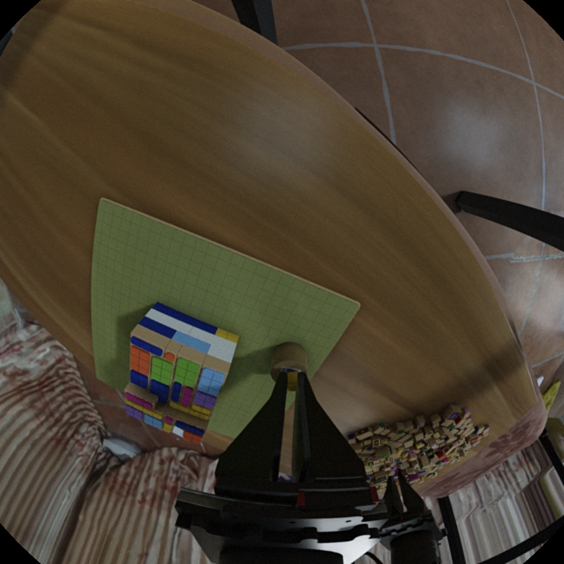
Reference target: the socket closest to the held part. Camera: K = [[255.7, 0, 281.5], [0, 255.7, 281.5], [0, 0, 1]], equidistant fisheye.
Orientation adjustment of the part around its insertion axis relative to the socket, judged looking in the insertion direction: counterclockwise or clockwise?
clockwise
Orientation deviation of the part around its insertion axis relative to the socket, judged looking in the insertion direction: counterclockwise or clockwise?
counterclockwise
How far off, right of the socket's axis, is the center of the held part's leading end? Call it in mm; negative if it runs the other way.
2.8
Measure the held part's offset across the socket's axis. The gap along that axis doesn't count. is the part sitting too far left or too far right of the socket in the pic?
too far right
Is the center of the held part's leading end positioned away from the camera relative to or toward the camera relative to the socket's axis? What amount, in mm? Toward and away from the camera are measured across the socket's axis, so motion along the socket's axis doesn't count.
0.7 mm toward
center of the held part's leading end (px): (293, 376)
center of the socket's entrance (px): (289, 374)
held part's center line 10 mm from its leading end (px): (292, 387)
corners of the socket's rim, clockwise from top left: (283, 367), (298, 370), (294, 381), (279, 377)
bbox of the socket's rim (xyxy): [279, 367, 298, 381]
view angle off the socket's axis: 45 degrees
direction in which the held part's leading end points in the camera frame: [0.05, -0.41, 0.91]
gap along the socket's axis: 2.2 mm
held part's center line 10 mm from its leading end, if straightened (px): (293, 387)
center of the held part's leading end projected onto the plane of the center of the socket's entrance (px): (293, 373)
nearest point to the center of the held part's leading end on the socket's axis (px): (289, 376)
